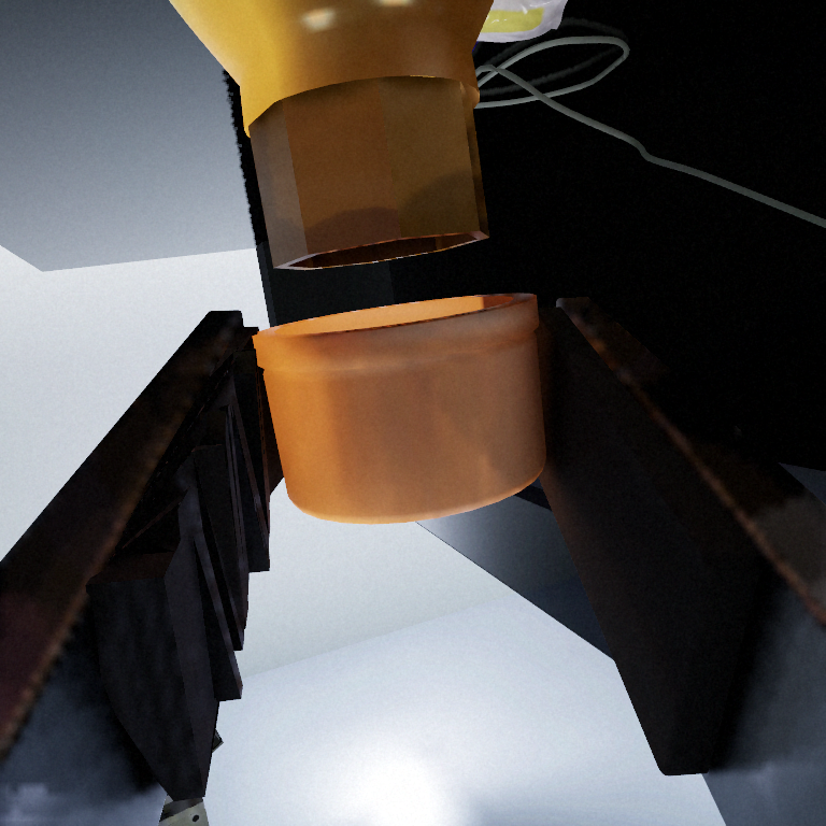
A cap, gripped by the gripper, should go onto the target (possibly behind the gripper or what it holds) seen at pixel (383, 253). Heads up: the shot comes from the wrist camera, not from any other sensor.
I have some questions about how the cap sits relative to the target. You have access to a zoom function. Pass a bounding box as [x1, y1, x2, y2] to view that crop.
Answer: [100, 160, 600, 660]
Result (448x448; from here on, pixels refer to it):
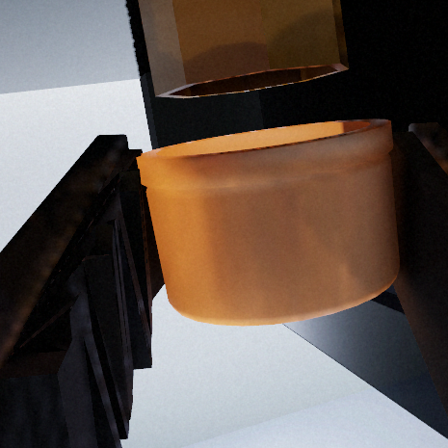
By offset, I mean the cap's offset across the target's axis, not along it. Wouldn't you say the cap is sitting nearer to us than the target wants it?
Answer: Yes
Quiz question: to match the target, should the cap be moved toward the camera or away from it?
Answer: Away from it
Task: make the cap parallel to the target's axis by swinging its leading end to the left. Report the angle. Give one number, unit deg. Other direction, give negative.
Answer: 0
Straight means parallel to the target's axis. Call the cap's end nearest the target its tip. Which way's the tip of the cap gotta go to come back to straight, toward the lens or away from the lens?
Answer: Away
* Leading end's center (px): [263, 137]
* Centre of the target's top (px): [254, 83]
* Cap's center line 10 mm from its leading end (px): [274, 216]
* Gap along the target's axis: 7.0 mm
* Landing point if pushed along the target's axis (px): [254, 79]
